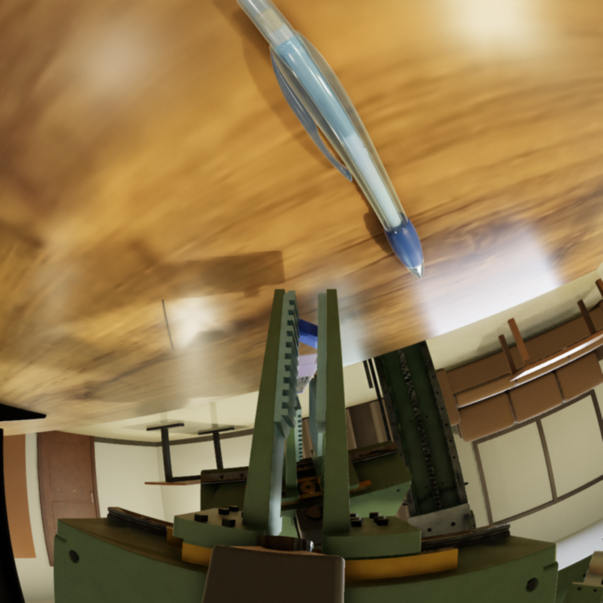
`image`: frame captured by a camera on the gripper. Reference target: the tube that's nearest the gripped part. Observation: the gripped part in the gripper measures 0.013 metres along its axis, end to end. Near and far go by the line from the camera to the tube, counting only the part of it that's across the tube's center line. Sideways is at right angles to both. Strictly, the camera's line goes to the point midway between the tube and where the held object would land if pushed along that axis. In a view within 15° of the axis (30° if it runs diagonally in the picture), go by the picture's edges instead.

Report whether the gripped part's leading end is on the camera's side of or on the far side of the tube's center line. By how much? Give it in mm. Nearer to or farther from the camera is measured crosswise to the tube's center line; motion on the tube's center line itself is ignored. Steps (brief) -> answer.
Leading end at (309, 342), tube at (308, 359)
Gap along the axis ≈ 6.7 mm
Pushed straight in, it lands at (307, 347)
Its miss has a component of 11.0 px away from the camera
Scale that way ≈ 2.09 px/mm
Offset = 11.0 / 2.09 = 5.3 mm
So: far side, 5.3 mm
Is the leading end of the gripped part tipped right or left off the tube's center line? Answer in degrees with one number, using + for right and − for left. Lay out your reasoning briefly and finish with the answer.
Leading end at (309, 342)
10 mm back along its center line: (308, 330)
If it were straight, that would be at (312, 333)
The difference has a component of 5.3 px left
At about 2.47 px/mm, that's 5.3 / 2.47 = 2.1 mm
Its rear end leans asin(2.1 / 10) = 12° that way, so its leading end points right
So: 12
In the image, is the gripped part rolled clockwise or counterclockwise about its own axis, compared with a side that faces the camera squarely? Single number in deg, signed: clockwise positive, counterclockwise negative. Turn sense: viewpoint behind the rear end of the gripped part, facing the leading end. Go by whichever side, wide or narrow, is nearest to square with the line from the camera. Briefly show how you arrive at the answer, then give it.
Across its leading end, its midline runs from (300, 338) to (319, 346)
Square to the camera, that would run from (298, 343) to (320, 340)
So it's rolled about 33° clockwise
So: 33
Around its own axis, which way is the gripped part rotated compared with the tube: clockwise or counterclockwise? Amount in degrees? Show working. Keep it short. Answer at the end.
Across its leading end, its midline runs from (300, 338) to (319, 346)
Matched to the tube, that would run from (298, 344) to (320, 340)
So it's rolled about 38° clockwise
So: clockwise, 38 degrees
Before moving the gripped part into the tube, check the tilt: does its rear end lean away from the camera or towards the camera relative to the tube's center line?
away
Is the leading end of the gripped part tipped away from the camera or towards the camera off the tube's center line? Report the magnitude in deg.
towards, 4 degrees
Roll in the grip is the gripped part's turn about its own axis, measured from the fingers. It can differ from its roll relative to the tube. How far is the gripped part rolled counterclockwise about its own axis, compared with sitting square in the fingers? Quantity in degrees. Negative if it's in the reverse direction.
-25
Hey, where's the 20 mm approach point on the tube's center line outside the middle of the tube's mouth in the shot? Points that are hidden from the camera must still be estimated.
(315, 343)
